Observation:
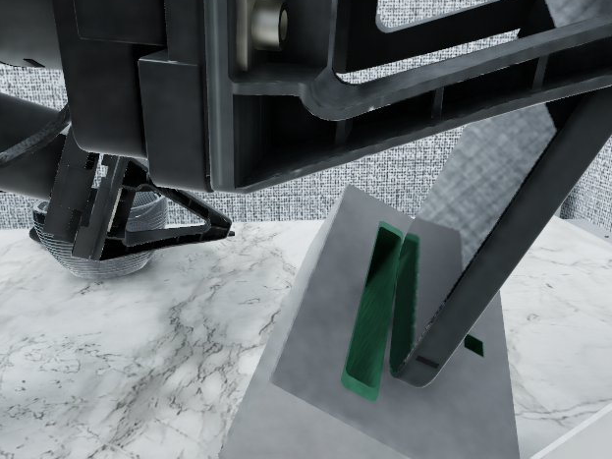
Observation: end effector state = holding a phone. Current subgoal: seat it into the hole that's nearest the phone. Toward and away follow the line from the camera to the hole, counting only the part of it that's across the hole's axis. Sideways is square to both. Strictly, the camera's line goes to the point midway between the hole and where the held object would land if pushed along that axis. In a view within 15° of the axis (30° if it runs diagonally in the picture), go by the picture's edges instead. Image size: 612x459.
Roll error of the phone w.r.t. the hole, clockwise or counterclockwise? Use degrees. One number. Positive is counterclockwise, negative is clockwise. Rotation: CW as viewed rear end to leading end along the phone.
0.6
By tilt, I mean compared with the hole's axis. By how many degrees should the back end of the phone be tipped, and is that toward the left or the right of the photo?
6.4°, toward the right.
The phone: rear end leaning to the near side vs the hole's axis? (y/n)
no
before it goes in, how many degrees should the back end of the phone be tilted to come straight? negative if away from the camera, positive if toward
+1.8°
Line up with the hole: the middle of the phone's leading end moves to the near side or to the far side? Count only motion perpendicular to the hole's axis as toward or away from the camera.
far side
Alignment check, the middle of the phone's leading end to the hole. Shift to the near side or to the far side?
far side
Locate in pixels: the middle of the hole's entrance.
(378, 292)
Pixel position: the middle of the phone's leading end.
(405, 310)
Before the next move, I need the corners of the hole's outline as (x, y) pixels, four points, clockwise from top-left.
(379, 225), (402, 237), (376, 390), (344, 372)
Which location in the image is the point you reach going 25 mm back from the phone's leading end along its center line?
(447, 242)
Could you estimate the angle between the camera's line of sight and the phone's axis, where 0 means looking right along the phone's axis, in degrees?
56.7
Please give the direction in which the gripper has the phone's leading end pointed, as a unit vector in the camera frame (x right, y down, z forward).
[-0.34, 0.80, 0.50]
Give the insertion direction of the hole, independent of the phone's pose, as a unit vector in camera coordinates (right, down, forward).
[-0.41, 0.72, 0.56]
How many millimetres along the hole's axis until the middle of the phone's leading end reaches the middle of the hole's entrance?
4.6 mm
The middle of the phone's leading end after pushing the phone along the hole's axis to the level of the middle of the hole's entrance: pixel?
(396, 320)
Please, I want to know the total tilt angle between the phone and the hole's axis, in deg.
6.7
